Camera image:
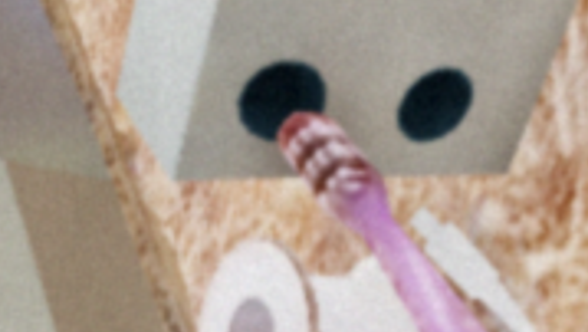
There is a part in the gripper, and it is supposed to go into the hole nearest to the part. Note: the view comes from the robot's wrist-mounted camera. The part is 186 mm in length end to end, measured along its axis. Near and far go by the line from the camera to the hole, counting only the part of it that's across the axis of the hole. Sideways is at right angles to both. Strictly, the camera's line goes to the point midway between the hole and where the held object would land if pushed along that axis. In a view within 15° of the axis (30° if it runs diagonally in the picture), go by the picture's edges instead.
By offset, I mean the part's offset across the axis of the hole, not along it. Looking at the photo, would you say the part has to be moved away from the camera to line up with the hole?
No
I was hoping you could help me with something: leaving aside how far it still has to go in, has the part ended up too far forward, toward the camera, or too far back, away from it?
back
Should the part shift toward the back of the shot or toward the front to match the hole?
Toward the front
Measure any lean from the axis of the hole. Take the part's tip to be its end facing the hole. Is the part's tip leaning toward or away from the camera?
It's leaning away from the camera.
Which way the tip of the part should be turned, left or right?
It should be turned to the left.
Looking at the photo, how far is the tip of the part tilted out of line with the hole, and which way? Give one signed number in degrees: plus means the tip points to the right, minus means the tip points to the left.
2°
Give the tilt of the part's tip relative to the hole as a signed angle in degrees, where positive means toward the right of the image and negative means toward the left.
+2°
